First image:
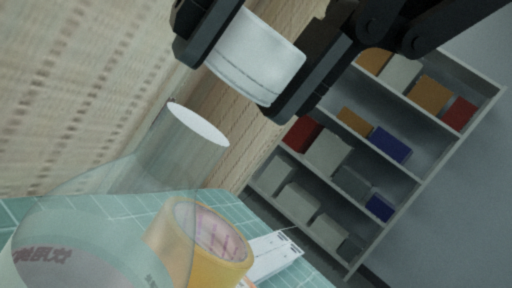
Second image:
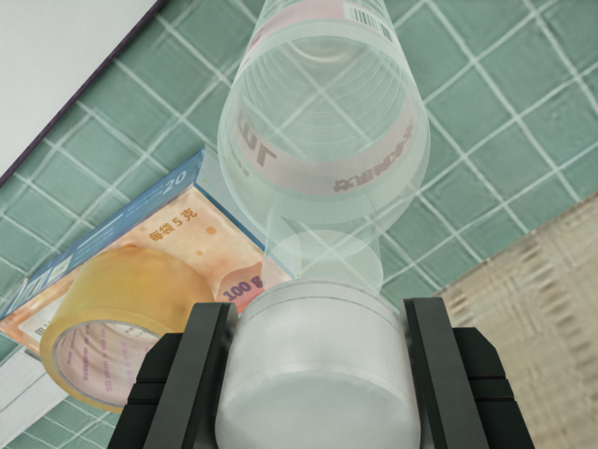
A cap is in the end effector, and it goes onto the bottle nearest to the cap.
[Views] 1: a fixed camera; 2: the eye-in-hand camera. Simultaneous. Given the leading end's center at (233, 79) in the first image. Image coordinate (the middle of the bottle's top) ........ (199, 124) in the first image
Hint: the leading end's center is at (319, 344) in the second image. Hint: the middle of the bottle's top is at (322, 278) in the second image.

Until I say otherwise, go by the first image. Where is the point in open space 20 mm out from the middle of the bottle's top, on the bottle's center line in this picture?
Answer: (231, 77)
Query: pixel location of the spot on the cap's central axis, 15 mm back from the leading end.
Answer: (260, 43)
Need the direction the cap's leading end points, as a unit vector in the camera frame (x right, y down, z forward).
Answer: [-0.60, 0.76, 0.24]
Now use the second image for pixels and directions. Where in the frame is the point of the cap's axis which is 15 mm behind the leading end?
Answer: (317, 412)
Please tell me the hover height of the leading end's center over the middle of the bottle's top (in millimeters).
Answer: 19.9
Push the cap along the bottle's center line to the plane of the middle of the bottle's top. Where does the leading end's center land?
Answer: (319, 273)
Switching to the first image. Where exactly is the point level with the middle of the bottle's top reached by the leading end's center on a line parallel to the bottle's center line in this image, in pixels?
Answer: (200, 126)
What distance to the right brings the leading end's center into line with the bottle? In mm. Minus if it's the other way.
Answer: -0.9
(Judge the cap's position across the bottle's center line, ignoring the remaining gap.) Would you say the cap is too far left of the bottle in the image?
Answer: No
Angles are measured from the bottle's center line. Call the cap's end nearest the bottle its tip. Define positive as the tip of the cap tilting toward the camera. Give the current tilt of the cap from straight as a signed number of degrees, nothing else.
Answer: -4
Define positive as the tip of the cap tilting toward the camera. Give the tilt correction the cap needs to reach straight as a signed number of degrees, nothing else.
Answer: 4
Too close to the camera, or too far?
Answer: Too close.
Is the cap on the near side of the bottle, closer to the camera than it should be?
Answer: Yes
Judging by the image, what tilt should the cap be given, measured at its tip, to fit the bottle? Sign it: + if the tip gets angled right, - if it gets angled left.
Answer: 2°
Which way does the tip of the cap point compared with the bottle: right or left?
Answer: Left
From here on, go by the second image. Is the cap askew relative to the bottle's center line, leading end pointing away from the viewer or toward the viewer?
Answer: Away
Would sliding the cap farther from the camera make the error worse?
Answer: No
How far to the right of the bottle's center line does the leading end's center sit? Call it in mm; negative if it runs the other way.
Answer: -0.5
